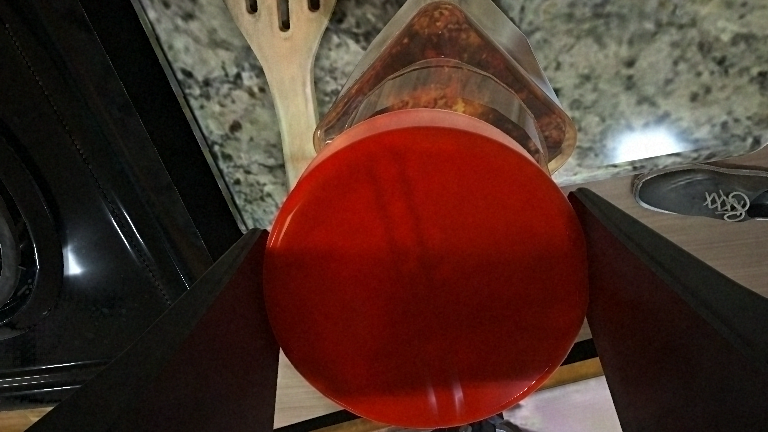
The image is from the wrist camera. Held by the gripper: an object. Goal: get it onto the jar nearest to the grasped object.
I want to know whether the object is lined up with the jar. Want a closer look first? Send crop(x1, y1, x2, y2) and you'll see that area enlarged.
crop(280, 10, 680, 410)
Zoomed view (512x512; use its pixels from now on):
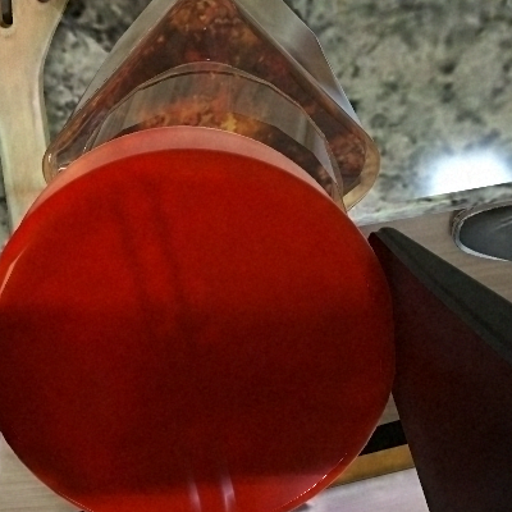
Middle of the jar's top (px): (200, 251)
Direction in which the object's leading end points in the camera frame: [0.03, -0.30, 0.95]
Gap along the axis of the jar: 13 mm
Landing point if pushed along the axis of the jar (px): (185, 262)
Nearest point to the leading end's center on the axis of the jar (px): (196, 292)

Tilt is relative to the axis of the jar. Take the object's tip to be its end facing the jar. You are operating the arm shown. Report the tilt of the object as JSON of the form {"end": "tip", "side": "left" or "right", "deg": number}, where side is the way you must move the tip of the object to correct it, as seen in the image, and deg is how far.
{"end": "tip", "side": "right", "deg": 4.8}

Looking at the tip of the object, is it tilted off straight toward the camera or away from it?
Away

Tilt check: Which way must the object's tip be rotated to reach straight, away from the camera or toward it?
The tip must be rotated 14.1° toward the camera.

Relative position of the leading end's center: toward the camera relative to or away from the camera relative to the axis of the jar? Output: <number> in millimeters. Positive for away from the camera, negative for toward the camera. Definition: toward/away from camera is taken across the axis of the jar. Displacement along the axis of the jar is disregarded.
3

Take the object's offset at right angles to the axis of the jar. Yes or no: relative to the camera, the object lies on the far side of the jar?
Yes

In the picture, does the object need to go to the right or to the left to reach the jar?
It needs to go to the right.

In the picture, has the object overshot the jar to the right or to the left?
It has overshot to the left.
